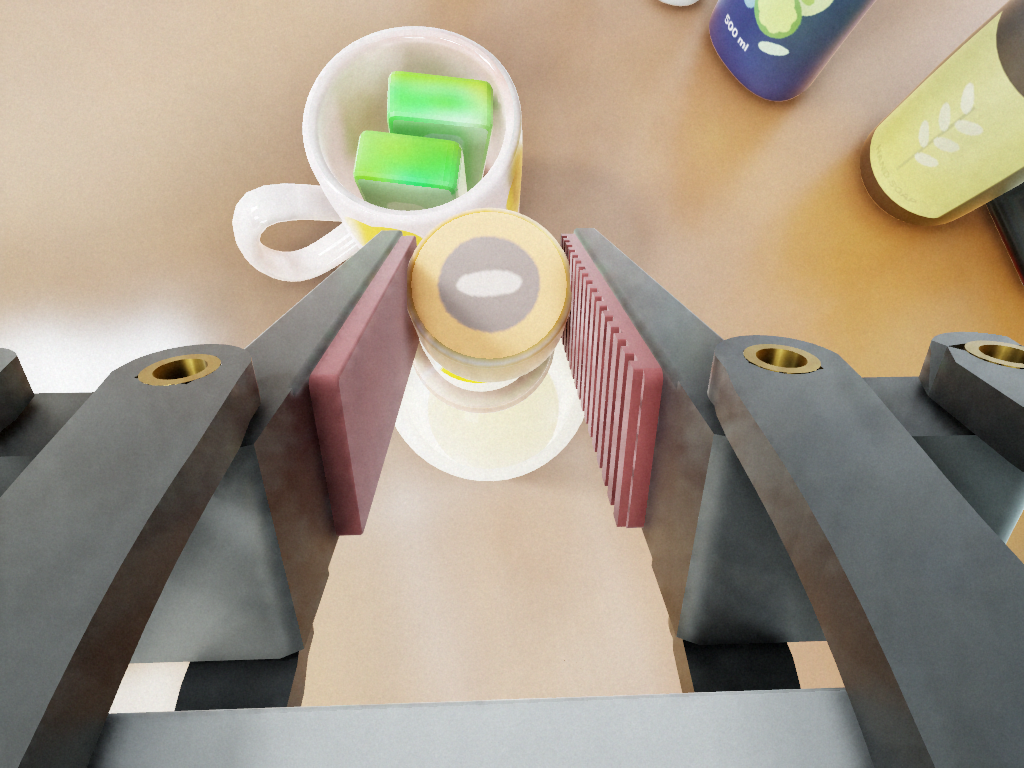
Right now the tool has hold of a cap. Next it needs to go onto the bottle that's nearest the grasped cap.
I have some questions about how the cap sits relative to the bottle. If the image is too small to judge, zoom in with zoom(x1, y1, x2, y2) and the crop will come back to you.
zoom(270, 170, 600, 500)
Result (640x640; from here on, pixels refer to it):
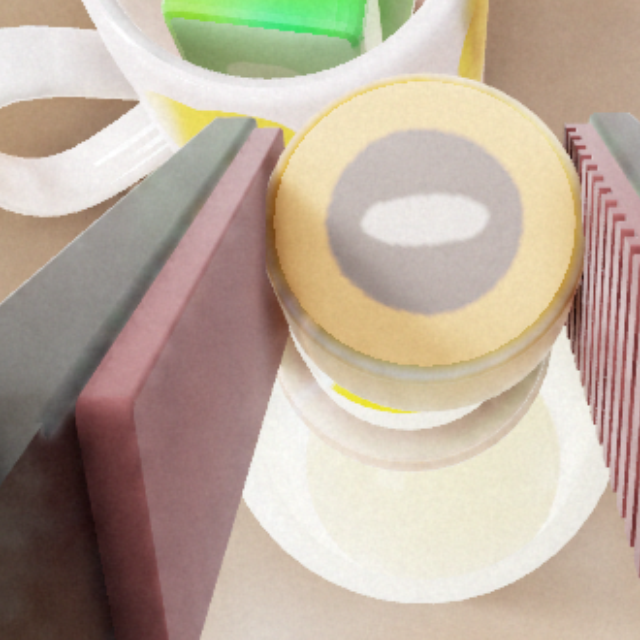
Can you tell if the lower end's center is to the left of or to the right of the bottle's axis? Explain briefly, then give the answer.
Lower end at [426, 266], bottle at [409, 320]
Gap along the axis ≈ 11.1 mm
Pushed straight on, it lands at [429, 293]
Its miss has a component of 19.2 px to the right
Scale that way ≈ 8.43 px/mm
Offset = 19.2 / 8.43 = 2.3 mm
=> Right
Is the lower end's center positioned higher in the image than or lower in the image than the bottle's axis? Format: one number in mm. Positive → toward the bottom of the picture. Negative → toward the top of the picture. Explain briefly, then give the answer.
Lower end at [426, 266], bottle at [409, 320]
Gap along the axis ≈ 11.1 mm
Pushed straight on, it lands at [429, 293]
Its miss has a component of 26.7 px toward the top of the picture
Scale that way ≈ 8.2 px/mm
Offset = 26.7 / 8.2 = 3.3 mm
=> -3.3
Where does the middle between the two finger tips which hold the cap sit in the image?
[425, 223]
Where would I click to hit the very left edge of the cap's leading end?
[277, 265]
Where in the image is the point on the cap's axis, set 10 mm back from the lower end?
[425, 233]
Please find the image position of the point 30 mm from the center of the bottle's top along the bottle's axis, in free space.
[396, 241]
